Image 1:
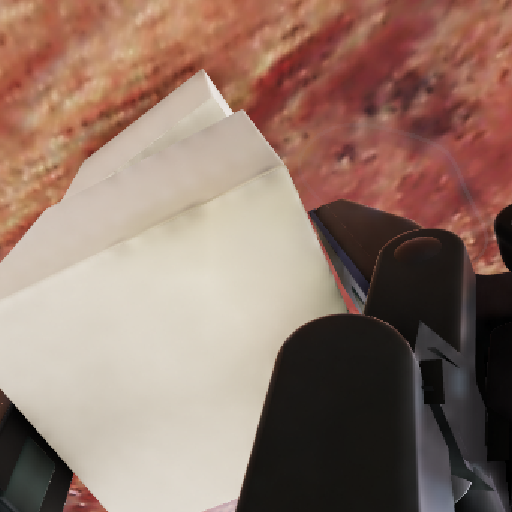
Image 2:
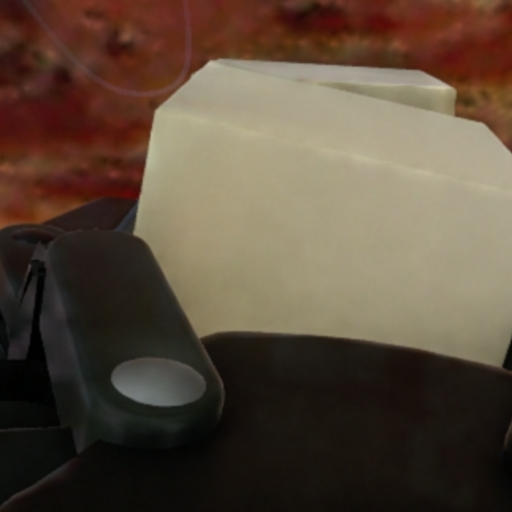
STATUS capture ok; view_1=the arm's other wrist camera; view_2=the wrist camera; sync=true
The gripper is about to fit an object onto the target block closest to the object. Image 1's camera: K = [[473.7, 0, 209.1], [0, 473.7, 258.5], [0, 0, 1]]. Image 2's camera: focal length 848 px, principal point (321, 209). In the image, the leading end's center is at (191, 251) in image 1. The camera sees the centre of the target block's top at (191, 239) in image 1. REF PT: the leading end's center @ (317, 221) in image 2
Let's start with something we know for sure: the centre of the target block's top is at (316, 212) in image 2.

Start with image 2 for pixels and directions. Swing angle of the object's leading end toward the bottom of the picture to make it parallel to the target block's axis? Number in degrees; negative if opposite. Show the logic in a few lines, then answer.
Leading end at (317, 221)
50 mm back along its center line: (315, 315)
If it were straight, that would be at (320, 295)
The difference has a component of 20.3 px toward the bottom of the picture
At about 5.74 px/mm, that's 20.3 / 5.74 = 3.5 mm
Its tail end leans asin(3.5 / 50) = 4° that way, so its leading end points toward the top of the picture
Answer: 4
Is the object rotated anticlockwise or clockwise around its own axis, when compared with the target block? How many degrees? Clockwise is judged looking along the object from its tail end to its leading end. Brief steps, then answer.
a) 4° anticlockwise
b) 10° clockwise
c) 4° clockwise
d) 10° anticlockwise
Across its leading end, its midline runs from (184, 191) to (448, 250)
Matched to the target block, that would run from (181, 213) to (452, 229)
So it's rolled about 10° clockwise
Answer: b
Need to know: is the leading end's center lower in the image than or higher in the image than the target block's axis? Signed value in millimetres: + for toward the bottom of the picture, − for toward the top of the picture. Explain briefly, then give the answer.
Leading end at (317, 221), target block at (316, 212)
Gap along the axis ≈ 8.4 mm
Pushed straight on, it lands at (317, 212)
Its miss has a component of 0.9 px toward the bottom of the picture
Scale that way ≈ 4.2 px/mm
Offset = 0.9 / 4.2 = 0.2 mm
Answer: 0.2
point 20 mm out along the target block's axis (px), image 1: (193, 271)
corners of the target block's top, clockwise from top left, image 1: (47, 221), (213, 94), (324, 255), (174, 349)
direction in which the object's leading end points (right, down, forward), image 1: [-0.03, -0.42, 0.91]
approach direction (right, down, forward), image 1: [-0.07, -0.48, 0.88]
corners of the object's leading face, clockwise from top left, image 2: (209, 58), (486, 123), (413, 367), (160, 313)
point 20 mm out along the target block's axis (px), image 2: (317, 234)
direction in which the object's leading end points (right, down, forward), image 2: [0.00, -0.30, 0.96]
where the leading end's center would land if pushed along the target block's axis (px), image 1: (190, 238)
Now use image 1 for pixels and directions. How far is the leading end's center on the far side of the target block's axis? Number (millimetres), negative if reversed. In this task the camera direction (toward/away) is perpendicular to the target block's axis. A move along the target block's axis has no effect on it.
-0.1
